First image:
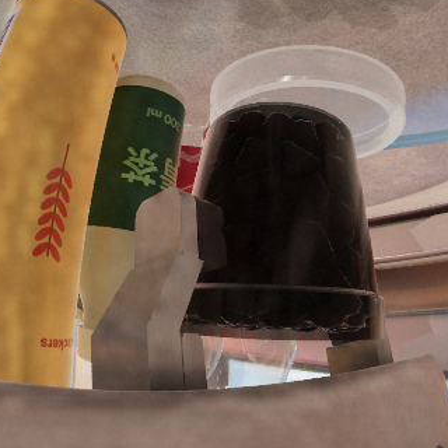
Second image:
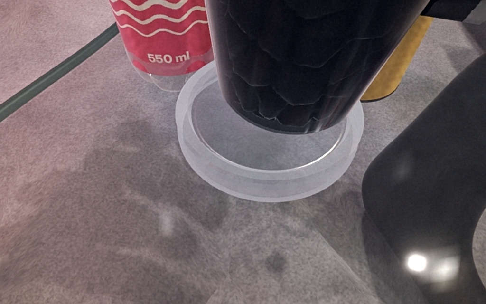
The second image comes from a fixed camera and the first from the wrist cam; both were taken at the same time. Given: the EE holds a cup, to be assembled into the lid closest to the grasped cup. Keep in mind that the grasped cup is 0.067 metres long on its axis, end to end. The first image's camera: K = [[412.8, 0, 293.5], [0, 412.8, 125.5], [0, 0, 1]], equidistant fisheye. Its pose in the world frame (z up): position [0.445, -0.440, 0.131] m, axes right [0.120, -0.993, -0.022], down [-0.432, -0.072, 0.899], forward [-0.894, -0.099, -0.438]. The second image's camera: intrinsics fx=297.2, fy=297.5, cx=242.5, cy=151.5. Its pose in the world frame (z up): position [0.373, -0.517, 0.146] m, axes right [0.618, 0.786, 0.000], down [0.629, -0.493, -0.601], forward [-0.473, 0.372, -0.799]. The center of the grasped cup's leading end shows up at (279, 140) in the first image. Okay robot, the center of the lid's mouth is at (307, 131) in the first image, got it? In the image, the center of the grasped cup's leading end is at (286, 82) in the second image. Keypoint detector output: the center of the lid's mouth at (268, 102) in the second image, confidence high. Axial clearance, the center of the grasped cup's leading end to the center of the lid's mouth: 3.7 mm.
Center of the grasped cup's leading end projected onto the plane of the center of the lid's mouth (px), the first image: (280, 130)
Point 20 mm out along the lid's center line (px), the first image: (307, 185)
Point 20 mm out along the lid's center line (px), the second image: (273, 56)
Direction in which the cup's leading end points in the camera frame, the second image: [-0.04, 0.56, 0.83]
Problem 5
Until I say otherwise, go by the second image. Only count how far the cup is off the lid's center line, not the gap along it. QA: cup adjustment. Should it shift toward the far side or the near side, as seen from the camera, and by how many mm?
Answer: Near side, 7.8 mm
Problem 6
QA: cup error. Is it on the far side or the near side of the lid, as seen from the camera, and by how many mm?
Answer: Far side, 7.8 mm
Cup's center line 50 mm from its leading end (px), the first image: (274, 285)
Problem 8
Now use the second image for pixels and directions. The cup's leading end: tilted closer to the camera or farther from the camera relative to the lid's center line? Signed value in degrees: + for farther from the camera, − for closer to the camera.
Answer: 2
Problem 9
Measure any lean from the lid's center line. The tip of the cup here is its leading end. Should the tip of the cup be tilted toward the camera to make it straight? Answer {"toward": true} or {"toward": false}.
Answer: {"toward": true}
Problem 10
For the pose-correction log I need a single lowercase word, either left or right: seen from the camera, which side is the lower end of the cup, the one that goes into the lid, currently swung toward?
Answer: left
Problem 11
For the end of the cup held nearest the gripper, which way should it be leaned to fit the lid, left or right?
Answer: left
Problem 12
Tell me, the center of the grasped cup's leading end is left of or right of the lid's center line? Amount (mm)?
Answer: Right, 5.7 mm
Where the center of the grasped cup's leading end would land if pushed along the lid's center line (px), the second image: (285, 90)
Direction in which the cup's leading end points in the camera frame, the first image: [0.02, -0.87, 0.50]
